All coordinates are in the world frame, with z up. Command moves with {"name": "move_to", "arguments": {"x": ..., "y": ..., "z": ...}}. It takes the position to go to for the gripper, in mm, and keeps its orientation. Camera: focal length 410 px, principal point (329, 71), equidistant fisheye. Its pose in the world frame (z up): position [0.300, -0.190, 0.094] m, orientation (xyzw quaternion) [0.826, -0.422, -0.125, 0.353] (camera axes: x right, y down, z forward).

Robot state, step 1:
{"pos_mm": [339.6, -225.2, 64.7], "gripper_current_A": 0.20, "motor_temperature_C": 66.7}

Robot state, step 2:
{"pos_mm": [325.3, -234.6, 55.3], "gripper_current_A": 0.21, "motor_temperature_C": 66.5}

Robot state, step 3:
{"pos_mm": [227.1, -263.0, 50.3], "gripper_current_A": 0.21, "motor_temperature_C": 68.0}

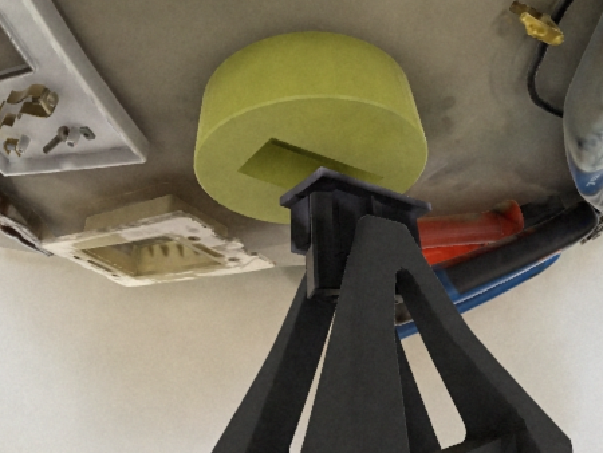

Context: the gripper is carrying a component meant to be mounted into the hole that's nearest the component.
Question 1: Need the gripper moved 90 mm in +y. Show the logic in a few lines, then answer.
Now at [227.1, -263.0, 50.3]
Move by [0.0, 90.0, 0.0]
x: 227.1 + 0.0 = 227.1
y: -263.0 + 90.0 = -173.0
z: 50.3 + 0.0 = 50.3
Final answer: {"name": "move_to", "arguments": {"x": 227.1, "y": -173.0, "z": 50.3}}

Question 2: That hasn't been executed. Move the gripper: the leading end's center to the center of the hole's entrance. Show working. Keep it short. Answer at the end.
Now at [227.1, -263.0, 50.3]
Move by [-16.0, 2.8, -16.3]
x: 227.1 - 16.0 = 211.1
y: -263.0 + 2.8 = -260.2
z: 50.3 - 16.3 = 34.0
Final answer: {"name": "move_to", "arguments": {"x": 211.1, "y": -260.2, "z": 34.0}}
